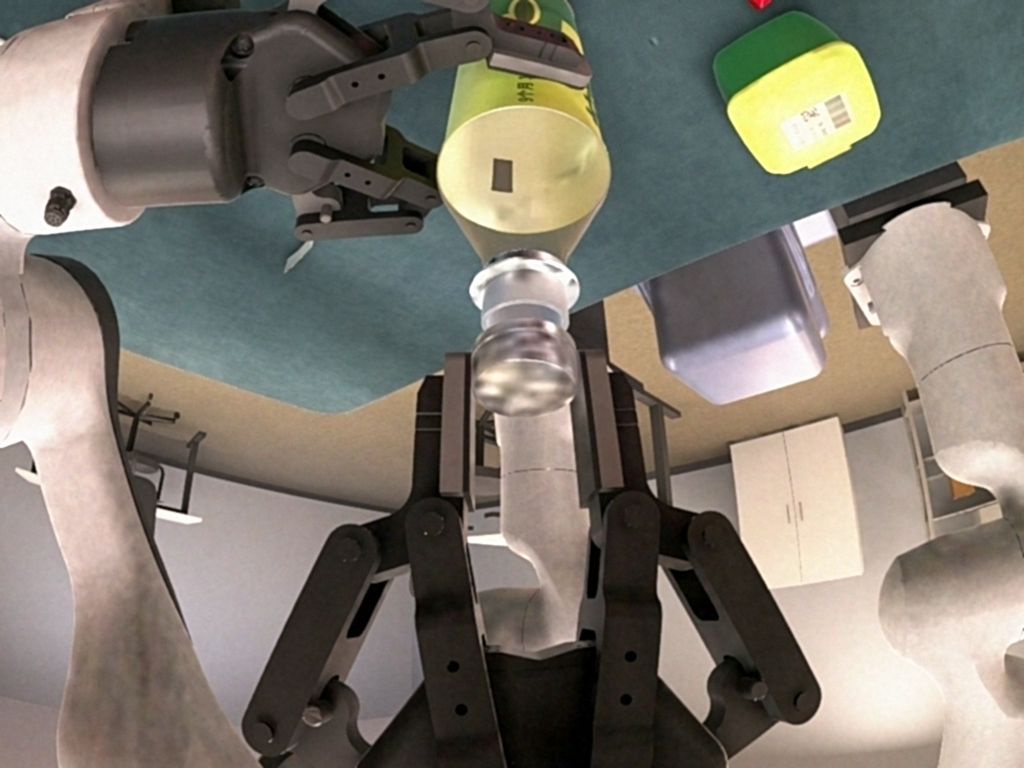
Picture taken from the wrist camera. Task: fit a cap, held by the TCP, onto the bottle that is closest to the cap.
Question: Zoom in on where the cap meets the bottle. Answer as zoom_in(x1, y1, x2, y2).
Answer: zoom_in(450, 240, 640, 430)
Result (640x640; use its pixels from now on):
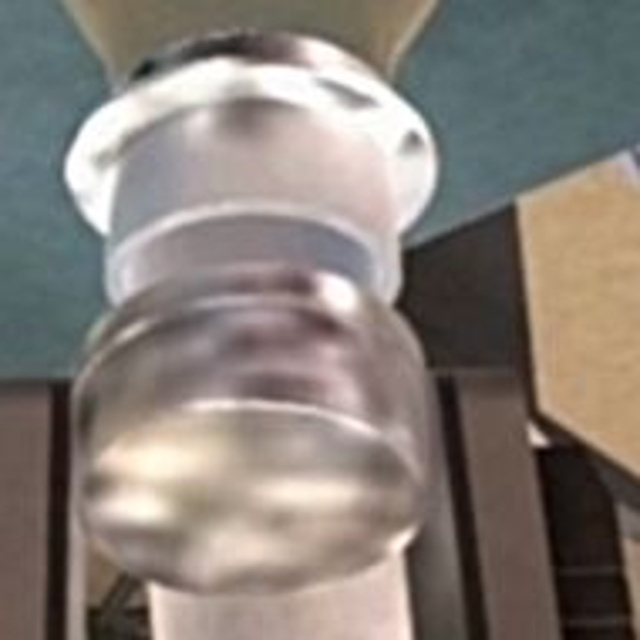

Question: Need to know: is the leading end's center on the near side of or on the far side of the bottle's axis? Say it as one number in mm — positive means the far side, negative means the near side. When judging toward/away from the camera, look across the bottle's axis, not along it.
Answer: -2.5

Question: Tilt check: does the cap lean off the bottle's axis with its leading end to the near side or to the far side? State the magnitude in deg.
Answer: 12.3 deg to the far side

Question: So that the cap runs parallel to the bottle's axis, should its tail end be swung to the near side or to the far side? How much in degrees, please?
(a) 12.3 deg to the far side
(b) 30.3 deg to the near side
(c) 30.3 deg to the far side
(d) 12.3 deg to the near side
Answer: a

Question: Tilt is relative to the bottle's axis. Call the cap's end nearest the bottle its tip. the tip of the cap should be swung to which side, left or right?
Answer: right

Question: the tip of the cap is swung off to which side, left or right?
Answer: left

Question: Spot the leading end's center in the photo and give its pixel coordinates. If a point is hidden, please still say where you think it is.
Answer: (248, 383)

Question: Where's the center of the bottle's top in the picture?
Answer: (252, 287)

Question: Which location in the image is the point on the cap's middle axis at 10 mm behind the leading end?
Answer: (253, 485)

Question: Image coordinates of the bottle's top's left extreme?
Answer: (103, 290)

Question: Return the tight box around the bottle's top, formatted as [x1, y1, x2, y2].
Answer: [105, 206, 399, 357]

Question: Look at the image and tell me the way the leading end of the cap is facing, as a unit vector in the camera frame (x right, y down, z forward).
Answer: [-0.03, -0.81, 0.59]

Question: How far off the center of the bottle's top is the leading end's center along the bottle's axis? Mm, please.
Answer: 10.3 mm

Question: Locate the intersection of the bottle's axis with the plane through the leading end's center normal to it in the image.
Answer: (254, 397)

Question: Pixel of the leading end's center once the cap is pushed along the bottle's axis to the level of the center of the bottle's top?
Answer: (246, 272)

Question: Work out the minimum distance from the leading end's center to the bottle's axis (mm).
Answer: 2.6
